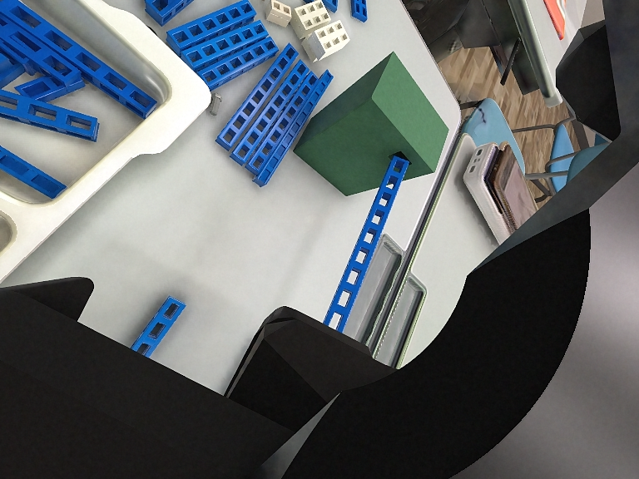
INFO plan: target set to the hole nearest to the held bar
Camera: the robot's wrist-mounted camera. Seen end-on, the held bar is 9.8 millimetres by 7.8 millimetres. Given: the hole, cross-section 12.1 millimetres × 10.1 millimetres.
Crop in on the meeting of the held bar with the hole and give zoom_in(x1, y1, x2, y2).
zoom_in(340, 130, 440, 230)
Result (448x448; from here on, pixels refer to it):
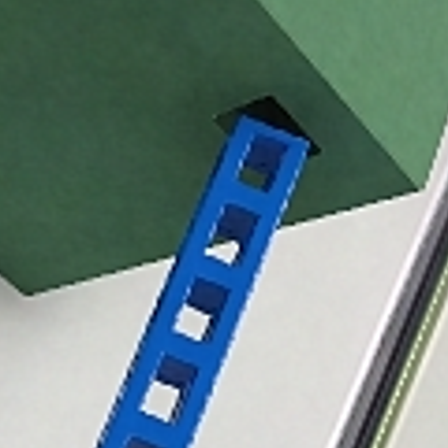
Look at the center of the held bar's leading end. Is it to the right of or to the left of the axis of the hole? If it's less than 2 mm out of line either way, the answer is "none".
none
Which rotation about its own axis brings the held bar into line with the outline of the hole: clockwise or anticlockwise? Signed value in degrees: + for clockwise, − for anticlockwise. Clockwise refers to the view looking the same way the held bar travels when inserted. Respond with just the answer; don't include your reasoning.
33
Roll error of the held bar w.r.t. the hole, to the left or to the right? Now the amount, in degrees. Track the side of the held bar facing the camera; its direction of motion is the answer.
left, 33 degrees
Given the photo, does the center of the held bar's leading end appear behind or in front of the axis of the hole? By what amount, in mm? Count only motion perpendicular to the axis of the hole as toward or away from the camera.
in front, 2.7 mm
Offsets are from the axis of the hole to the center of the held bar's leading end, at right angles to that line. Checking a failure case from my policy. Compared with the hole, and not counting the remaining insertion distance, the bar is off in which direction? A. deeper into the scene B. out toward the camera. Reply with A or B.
B
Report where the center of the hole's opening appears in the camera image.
(266, 135)
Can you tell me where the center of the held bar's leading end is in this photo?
(265, 144)
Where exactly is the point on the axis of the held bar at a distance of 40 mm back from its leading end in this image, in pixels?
(162, 395)
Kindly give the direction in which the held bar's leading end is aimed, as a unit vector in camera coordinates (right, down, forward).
[0.41, -0.86, 0.29]
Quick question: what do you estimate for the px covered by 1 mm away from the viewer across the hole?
5.0
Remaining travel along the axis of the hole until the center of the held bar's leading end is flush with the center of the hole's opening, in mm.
3.7 mm
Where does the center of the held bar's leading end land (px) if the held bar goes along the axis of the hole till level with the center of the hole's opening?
(274, 122)
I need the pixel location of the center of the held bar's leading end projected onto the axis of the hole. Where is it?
(258, 156)
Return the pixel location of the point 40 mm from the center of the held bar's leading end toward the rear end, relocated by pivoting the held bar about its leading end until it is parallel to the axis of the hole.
(166, 396)
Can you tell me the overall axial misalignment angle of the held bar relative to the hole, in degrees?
1 degree
